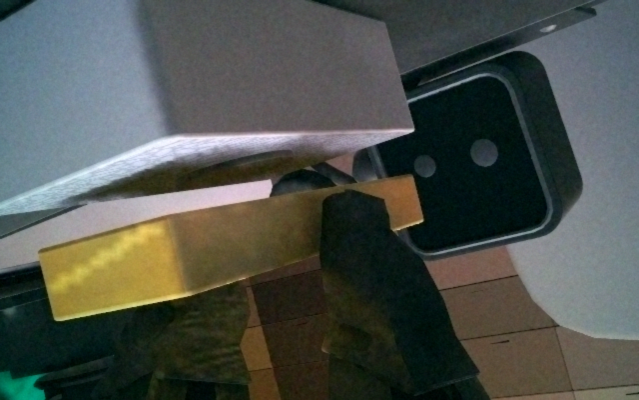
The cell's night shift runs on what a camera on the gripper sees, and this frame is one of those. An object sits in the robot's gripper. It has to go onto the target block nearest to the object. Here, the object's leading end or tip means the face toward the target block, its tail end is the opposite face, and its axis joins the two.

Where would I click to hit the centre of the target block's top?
[236, 174]
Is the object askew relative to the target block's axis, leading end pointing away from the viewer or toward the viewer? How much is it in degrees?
toward, 1°
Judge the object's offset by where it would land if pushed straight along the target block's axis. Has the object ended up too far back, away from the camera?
Yes
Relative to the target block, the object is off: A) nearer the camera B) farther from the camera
B
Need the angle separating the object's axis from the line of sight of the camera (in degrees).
88°
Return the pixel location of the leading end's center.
[260, 201]
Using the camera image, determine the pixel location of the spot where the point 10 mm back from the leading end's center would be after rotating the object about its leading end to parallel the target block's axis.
[276, 258]
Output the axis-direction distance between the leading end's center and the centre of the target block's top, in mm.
4 mm
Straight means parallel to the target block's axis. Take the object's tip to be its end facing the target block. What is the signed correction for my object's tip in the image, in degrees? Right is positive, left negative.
-2°
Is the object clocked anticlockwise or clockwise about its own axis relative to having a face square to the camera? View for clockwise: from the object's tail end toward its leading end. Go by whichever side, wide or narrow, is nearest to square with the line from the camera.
anticlockwise
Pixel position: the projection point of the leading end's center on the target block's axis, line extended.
[243, 201]
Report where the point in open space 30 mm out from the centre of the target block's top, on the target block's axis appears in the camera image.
[286, 361]
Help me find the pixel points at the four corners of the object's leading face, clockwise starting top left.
[30, 247], [167, 209], [414, 170], [311, 196]
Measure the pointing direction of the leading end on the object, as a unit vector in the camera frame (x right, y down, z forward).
[-0.23, -0.97, 0.02]
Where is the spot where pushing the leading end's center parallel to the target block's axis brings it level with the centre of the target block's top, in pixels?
[254, 176]
